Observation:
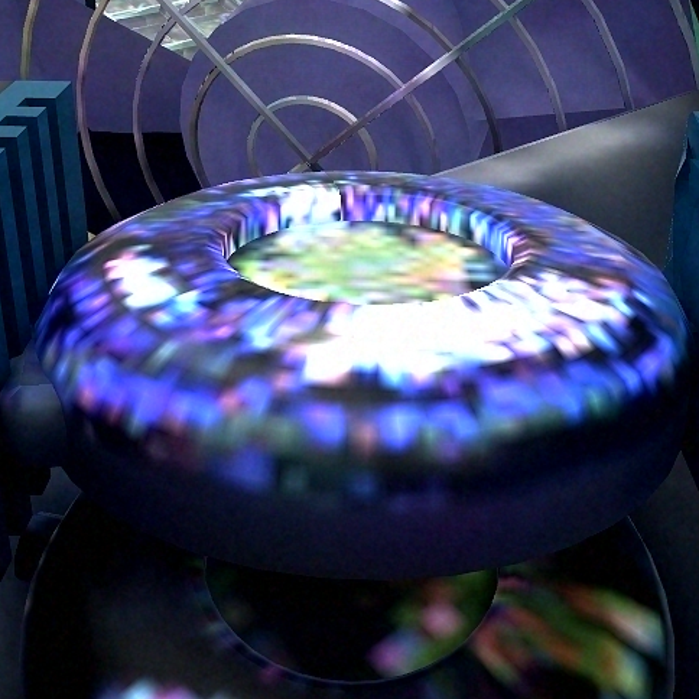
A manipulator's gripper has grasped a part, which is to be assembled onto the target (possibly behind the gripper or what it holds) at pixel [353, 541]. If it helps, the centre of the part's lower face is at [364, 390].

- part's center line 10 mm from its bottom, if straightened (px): [369, 280]
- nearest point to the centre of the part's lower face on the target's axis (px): [355, 491]
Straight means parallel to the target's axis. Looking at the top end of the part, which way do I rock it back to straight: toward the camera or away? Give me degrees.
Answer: Toward the camera, 12.7°
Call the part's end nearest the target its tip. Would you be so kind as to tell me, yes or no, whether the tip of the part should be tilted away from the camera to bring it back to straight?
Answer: Yes
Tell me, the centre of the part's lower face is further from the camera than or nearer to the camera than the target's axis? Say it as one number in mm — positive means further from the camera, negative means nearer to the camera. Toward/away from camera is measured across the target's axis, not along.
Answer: 9.7
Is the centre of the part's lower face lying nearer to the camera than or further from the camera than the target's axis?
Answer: further
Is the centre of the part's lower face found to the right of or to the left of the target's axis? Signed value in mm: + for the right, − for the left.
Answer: 0.3
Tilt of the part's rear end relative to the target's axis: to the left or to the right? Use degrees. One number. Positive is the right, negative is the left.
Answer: -0.8
